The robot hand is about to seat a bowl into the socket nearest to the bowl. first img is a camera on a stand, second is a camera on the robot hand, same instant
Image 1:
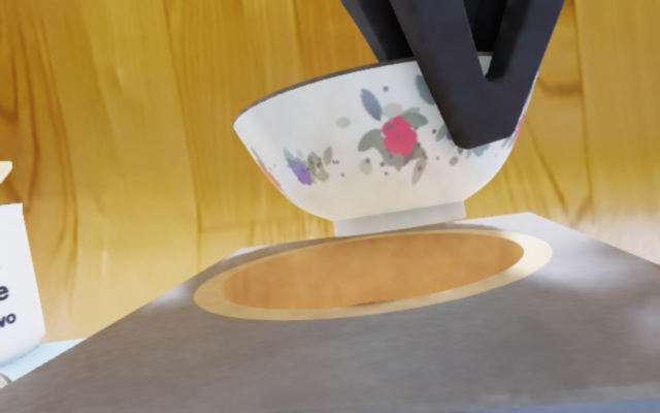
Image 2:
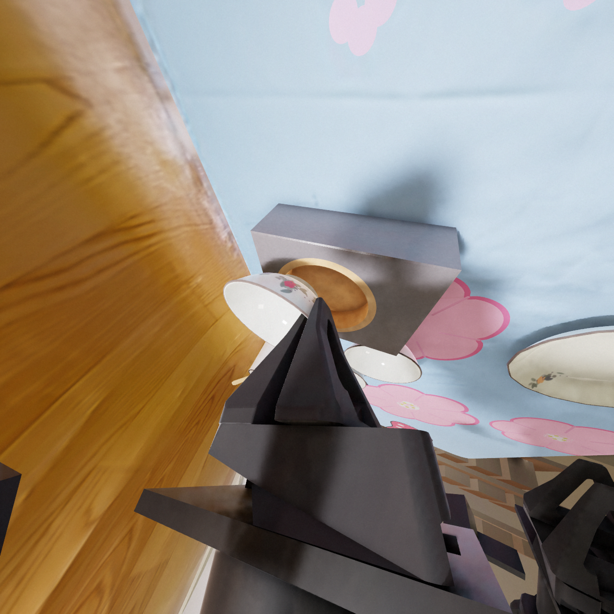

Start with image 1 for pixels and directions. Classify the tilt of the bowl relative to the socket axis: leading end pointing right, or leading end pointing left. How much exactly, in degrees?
Right, 1.1°

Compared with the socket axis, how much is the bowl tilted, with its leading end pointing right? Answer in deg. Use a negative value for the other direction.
1.1

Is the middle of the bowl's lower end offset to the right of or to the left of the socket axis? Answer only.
Right

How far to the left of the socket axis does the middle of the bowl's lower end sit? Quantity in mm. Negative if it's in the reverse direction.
-10.5

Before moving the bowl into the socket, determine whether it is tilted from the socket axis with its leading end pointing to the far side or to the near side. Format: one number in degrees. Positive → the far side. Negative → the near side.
-5.9

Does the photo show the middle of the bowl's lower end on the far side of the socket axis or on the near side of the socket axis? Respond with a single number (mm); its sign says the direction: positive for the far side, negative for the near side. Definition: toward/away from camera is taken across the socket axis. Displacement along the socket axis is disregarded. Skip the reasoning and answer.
20.0

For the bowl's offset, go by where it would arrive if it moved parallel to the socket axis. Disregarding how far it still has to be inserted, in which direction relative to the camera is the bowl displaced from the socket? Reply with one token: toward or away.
away

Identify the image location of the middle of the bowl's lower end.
(399,226)

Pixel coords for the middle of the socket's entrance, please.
(367,262)

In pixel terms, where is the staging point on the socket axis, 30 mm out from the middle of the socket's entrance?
(351,150)

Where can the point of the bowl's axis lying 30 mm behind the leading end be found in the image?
(384,129)

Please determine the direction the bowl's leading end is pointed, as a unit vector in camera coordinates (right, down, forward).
[0.15, 0.99, -0.02]

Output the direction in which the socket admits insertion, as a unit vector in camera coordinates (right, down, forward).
[0.15, 0.99, 0.08]

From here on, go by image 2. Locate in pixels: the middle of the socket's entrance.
(322,301)

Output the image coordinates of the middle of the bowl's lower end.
(297,292)

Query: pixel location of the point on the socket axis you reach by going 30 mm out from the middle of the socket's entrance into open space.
(309,328)

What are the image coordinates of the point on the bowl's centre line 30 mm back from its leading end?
(278,319)

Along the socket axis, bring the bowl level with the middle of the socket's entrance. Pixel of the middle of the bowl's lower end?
(300,288)

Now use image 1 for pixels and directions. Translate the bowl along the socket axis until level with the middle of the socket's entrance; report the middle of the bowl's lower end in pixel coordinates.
(402,244)
